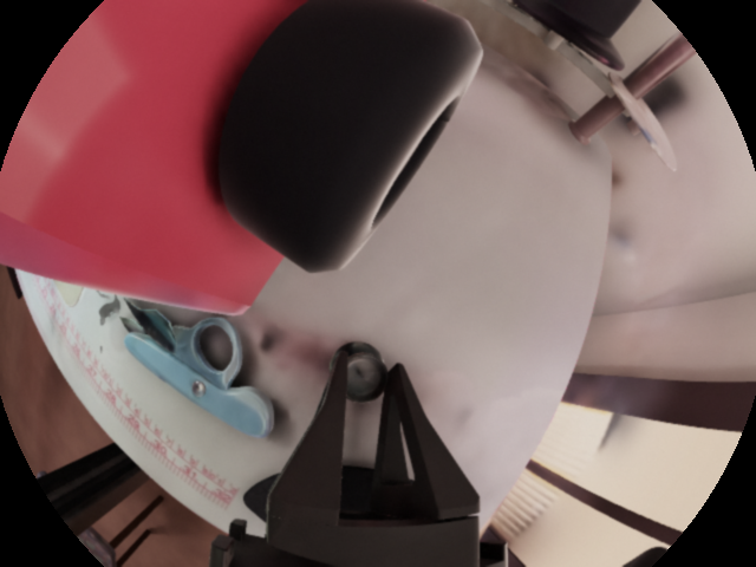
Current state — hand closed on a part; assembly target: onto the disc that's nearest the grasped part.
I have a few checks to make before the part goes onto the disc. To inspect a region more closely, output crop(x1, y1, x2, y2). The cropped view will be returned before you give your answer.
crop(290, 300, 410, 420)
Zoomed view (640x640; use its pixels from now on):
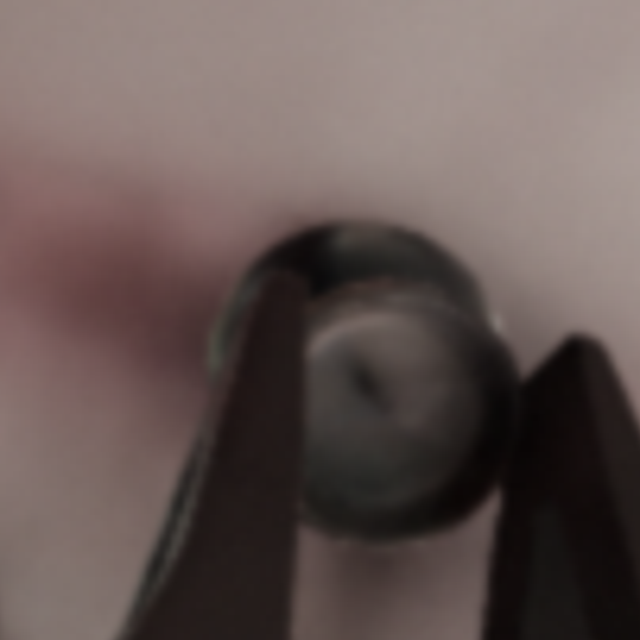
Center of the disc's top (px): (359,368)
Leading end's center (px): (385,412)
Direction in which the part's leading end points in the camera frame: [-0.25, 0.09, 0.96]
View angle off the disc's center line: 9.9°
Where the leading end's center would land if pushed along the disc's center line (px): (381,405)
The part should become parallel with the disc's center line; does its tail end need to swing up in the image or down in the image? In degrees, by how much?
Can't tell exactly from this view: probably between 18.0° up and 14.0° down. I'd look again from closer, or from another side.
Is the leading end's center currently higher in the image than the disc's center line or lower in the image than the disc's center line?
Lower
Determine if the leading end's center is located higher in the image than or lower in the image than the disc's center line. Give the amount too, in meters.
Lower, 0.0039 m
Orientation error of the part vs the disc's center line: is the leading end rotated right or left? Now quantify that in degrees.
Can't tell exactly from this view: probably between 28.0° left and 5.0° right. I'd look again from closer, or from another side.
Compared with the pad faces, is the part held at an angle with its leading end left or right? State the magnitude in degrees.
Unclear from this view: somewhere between 27.0° left and 22.0° right. I'd look again from closer, or from another side.
